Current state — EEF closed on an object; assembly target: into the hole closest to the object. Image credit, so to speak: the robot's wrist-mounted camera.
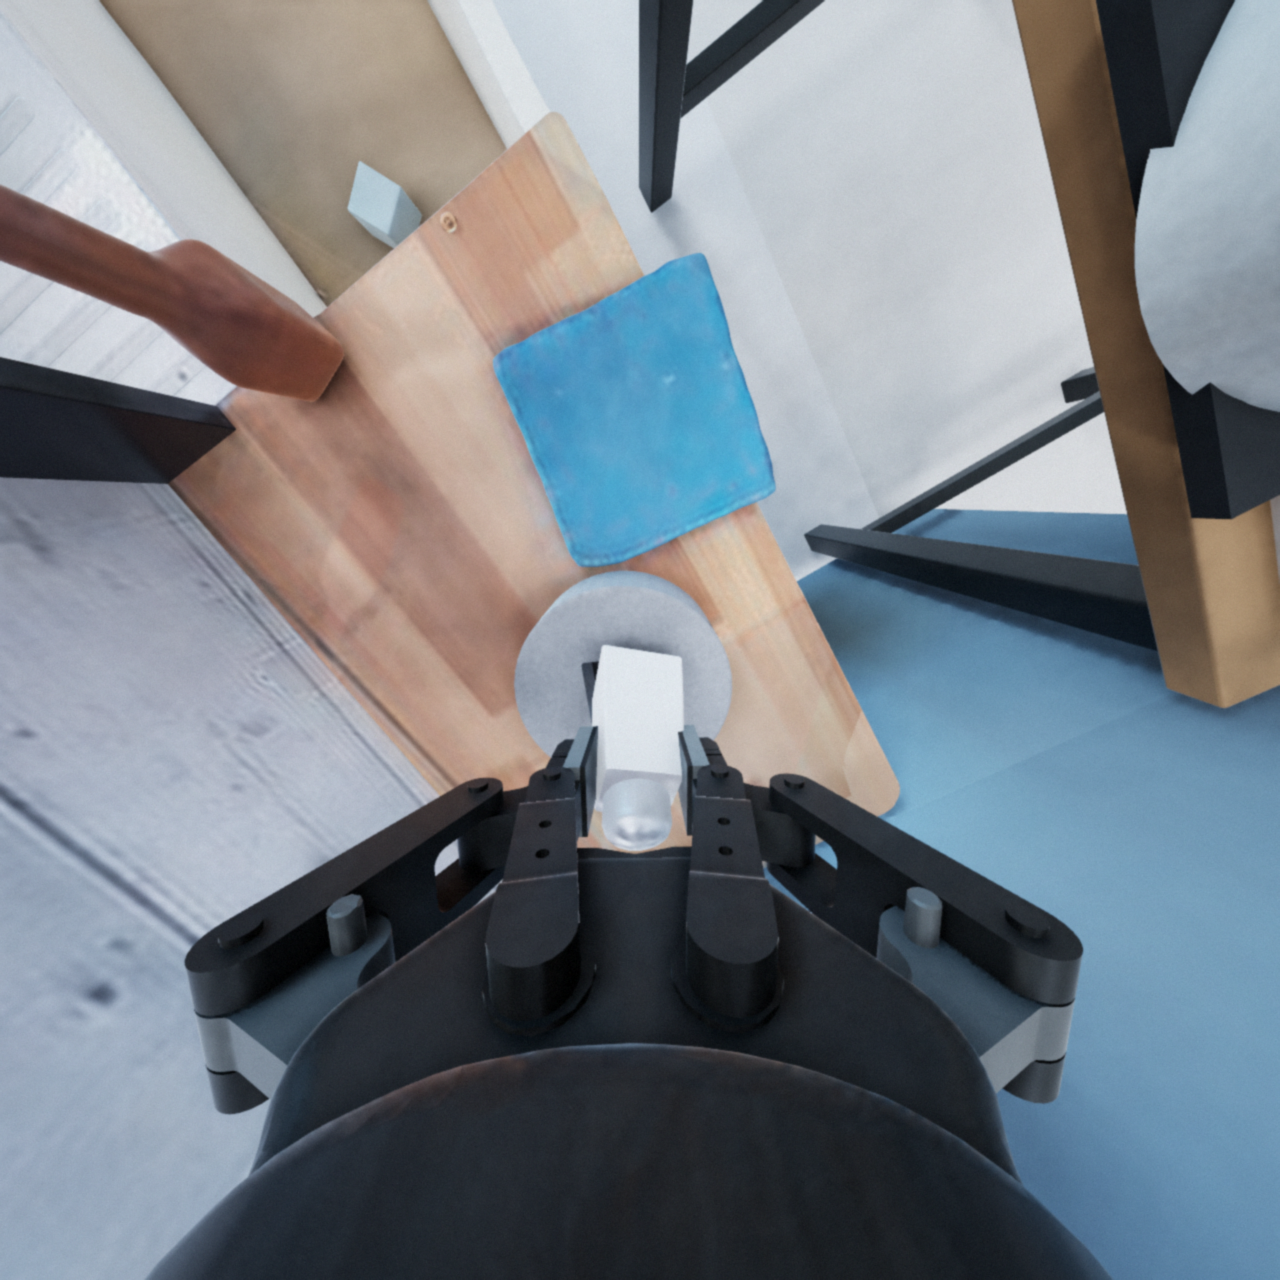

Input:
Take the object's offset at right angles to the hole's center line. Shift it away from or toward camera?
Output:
Away

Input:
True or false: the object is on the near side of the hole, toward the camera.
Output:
True

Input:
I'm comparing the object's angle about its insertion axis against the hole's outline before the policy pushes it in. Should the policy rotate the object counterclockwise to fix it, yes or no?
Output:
Yes.

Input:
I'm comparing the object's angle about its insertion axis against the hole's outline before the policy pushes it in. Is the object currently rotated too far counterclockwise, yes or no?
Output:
No.

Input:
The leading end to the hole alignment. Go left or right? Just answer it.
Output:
Left

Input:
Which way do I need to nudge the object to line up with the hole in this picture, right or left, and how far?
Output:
Left, 5.1 mm

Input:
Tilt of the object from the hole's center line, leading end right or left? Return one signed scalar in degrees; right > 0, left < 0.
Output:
-1

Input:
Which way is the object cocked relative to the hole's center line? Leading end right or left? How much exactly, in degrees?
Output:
Left, 1 degree

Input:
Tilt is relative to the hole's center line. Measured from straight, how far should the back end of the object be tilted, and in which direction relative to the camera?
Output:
18°, toward the camera

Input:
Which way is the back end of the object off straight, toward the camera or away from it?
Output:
Away from the camera, by 18°.

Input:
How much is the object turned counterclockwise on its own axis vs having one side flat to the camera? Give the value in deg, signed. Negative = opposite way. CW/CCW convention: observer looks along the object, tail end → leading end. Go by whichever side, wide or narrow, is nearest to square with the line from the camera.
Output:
-11

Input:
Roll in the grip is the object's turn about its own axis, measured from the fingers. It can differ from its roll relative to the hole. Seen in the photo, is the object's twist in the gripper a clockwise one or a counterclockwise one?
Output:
It's a clockwise twist.

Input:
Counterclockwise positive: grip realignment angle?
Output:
+12°

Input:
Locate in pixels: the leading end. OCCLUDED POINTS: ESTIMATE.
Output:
(635, 679)

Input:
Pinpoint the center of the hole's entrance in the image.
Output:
(623, 693)

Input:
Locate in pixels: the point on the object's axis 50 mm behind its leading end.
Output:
(635, 776)

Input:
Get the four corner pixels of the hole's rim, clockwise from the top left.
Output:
(580, 663), (656, 655), (663, 722), (592, 729)

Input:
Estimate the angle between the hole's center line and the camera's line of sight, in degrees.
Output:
26 degrees

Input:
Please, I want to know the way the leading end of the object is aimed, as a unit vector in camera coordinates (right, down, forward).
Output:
[-0.01, -0.60, 0.80]

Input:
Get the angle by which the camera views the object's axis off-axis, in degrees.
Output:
42 degrees

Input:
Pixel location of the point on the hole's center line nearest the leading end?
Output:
(622, 703)

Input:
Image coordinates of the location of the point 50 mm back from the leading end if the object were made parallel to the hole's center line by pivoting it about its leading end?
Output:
(634, 742)
